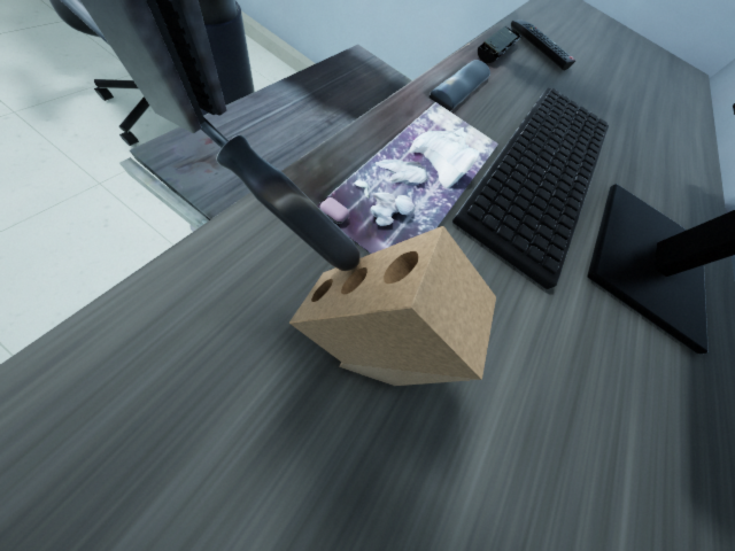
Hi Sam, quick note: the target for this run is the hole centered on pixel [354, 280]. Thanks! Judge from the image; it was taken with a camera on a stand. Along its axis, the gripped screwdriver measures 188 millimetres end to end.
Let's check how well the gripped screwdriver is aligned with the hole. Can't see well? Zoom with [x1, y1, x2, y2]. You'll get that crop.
[260, 130, 430, 300]
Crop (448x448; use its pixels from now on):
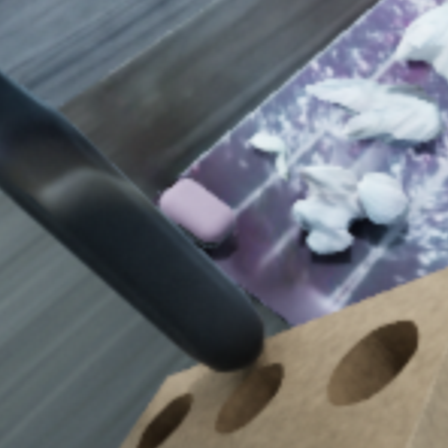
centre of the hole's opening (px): (249, 398)
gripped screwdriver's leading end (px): (253, 359)
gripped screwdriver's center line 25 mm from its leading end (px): (174, 285)
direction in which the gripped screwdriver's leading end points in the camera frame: [0.67, 0.62, 0.41]
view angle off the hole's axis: 68°
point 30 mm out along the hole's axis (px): (146, 300)
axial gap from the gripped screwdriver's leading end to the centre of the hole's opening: 0 mm
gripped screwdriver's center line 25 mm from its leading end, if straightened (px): (176, 283)
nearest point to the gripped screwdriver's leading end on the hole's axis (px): (247, 397)
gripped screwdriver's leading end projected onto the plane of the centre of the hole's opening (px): (254, 360)

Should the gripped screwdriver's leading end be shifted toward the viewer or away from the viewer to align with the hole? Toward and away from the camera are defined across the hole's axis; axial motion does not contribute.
toward

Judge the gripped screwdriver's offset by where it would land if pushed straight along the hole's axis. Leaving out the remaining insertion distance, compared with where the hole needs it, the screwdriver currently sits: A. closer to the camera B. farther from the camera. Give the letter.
B

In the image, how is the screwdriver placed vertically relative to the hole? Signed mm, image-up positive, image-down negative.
+7 mm

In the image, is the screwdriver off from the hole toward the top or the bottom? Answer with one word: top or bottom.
top
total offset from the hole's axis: 16 mm
